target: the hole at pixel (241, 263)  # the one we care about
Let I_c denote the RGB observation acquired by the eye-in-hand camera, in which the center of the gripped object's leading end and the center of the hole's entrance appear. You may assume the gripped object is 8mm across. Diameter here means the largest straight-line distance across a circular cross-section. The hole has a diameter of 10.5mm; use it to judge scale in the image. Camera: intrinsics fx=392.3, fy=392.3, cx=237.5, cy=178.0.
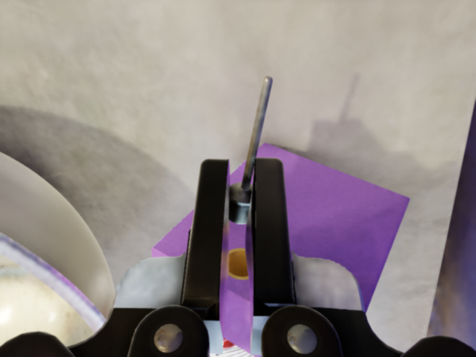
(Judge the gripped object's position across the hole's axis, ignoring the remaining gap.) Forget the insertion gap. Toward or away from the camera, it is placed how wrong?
Too much toward the camera
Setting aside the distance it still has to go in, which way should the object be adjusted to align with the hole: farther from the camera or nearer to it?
Farther
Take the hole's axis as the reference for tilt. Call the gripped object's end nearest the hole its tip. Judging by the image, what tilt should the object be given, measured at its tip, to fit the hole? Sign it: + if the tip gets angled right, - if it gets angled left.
4°
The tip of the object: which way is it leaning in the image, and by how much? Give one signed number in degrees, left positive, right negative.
4°
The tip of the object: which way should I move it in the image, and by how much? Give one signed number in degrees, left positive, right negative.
-4°
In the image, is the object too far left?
Yes
